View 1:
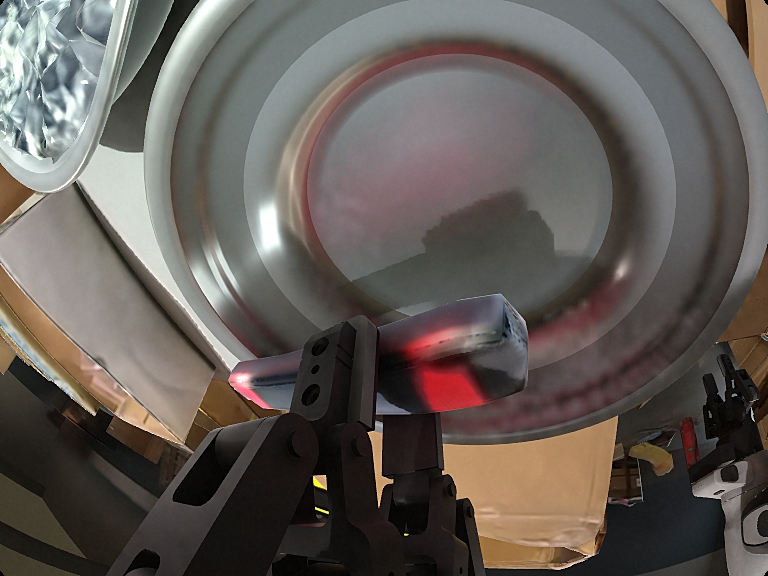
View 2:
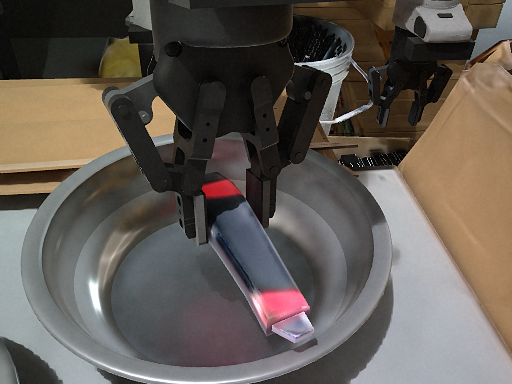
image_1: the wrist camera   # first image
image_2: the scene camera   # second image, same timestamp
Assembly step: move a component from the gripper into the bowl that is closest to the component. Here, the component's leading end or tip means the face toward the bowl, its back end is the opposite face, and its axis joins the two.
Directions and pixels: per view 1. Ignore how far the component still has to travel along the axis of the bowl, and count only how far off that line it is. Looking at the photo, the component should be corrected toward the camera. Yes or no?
Yes
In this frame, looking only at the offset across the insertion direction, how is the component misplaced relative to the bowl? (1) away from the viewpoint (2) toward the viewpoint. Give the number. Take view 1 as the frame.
1
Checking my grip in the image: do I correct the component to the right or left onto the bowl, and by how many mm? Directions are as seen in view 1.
Right, 32.7 mm
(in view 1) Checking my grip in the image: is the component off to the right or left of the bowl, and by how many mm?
Left, 32.7 mm
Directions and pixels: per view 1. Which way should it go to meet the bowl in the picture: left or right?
Right
